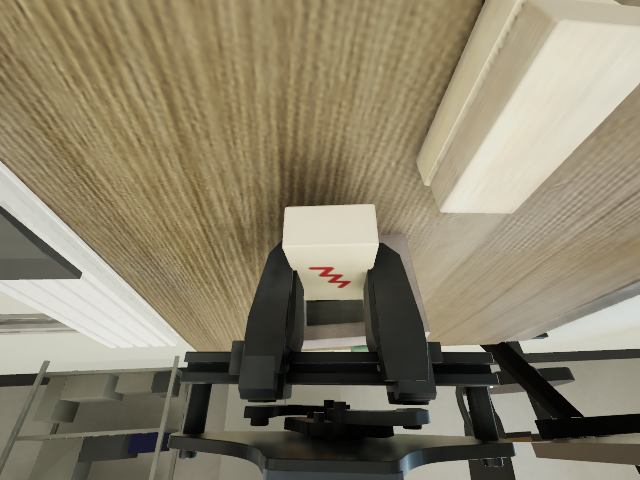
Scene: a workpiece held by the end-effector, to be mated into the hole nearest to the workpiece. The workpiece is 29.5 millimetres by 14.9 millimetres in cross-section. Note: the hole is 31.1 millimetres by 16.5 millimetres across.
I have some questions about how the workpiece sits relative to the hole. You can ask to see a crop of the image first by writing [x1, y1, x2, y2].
[210, 140, 450, 380]
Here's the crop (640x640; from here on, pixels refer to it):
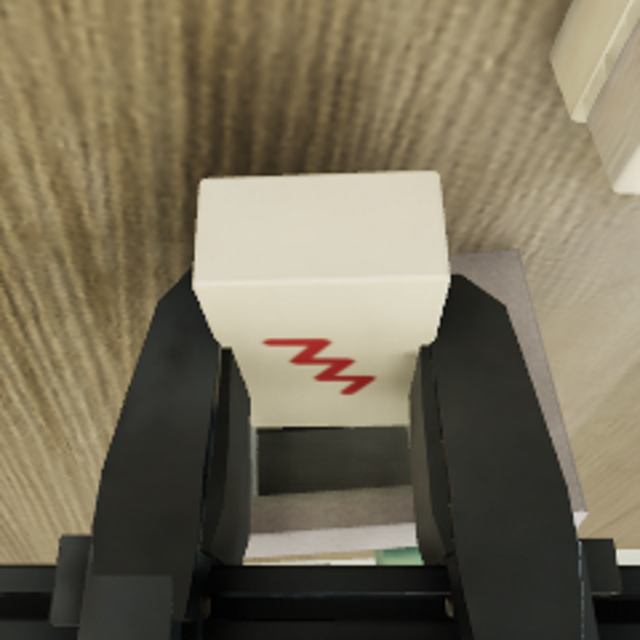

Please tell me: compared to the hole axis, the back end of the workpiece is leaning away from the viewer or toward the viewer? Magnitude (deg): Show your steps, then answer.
Leading end at (331, 387)
50 mm back along its center line: (323, 265)
If it were straight, that would be at (320, 224)
The difference has a component of 39.6 px toward the viewer
At about 6.27 px/mm, that's 39.6 / 6.27 = 6.3 mm
Its back end leans asin(6.3 / 50) = 7° that way, so its leading end points away from the viewer
So: Toward, 7°

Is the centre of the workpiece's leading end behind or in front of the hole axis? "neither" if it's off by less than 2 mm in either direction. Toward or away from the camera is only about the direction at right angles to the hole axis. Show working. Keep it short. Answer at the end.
Leading end at (331, 387), hole at (333, 447)
Gap along the axis ≈ 10.2 mm
Pushed straight in, it lands at (332, 410)
Its miss has a component of 37.8 px away from the viewer
Scale that way ≈ 4.9 px/mm
Offset = 37.8 / 4.9 = 7.7 mm
So: Behind

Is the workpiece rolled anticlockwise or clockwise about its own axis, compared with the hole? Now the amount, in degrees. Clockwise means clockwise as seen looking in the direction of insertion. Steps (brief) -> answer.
Across its leading end, its midline runs from (251, 389) to (411, 386)
Matched to the hole, that would run from (251, 393) to (411, 381)
So it's rolled about 3° clockwise
So: Clockwise, 3°
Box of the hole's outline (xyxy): [251, 401, 421, 496]
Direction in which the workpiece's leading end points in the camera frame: [0.06, 0.45, 0.89]
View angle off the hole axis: 21°
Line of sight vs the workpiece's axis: 18°
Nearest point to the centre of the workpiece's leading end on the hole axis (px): (331, 427)
